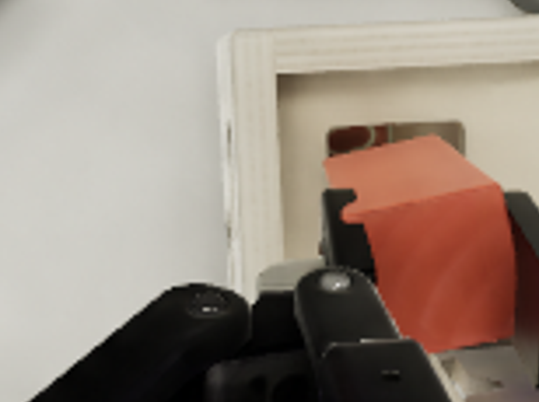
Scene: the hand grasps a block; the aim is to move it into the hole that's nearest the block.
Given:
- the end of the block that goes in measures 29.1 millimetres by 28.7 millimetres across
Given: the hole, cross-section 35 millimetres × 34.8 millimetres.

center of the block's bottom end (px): (391,201)
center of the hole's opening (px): (397,192)
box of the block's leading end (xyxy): [322, 132, 459, 269]
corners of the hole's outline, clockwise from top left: (326,127), (463,119), (466,256), (331,265)
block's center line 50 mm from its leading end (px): (426,259)
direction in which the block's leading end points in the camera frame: [-0.01, -0.16, 0.99]
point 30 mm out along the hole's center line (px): (429,215)
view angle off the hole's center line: 16 deg
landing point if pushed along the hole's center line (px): (389,200)
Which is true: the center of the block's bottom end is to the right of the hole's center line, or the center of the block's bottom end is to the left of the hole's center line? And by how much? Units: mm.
left, 2 mm
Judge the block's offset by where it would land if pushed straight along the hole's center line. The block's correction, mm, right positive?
2 mm
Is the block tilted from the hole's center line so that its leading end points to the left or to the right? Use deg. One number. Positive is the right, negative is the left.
5
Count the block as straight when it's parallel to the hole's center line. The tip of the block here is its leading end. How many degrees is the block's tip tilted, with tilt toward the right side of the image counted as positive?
5°
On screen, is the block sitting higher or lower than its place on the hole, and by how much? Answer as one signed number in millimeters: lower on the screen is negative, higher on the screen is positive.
-2 mm
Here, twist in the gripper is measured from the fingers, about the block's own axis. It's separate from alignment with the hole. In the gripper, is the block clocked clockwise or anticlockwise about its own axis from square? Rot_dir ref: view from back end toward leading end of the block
anticlockwise
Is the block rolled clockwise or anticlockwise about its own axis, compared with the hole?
anticlockwise
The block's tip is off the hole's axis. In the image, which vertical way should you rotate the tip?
Down
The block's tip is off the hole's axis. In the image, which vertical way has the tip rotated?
Up
